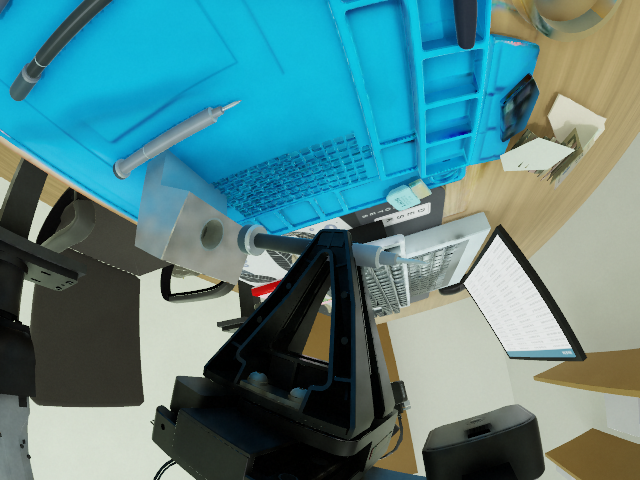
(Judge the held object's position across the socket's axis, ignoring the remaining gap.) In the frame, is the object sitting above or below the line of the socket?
Above

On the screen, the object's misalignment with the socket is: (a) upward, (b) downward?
(a) upward

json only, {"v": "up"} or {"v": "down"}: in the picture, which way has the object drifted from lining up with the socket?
{"v": "up"}

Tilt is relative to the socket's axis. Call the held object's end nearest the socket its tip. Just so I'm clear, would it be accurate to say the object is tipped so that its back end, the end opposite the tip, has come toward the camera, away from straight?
Yes

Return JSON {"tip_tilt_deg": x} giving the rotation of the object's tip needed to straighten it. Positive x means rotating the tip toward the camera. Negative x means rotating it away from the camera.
{"tip_tilt_deg": 9}

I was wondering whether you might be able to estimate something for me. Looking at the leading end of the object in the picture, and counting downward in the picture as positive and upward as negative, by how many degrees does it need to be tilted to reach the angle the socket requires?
-6°

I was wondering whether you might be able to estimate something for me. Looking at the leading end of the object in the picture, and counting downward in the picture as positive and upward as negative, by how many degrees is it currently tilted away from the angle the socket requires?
+6°

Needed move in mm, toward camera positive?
3.1 mm

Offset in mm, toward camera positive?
-3.1 mm

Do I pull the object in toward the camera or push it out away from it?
Pull it in toward the camera, 3.1 mm.
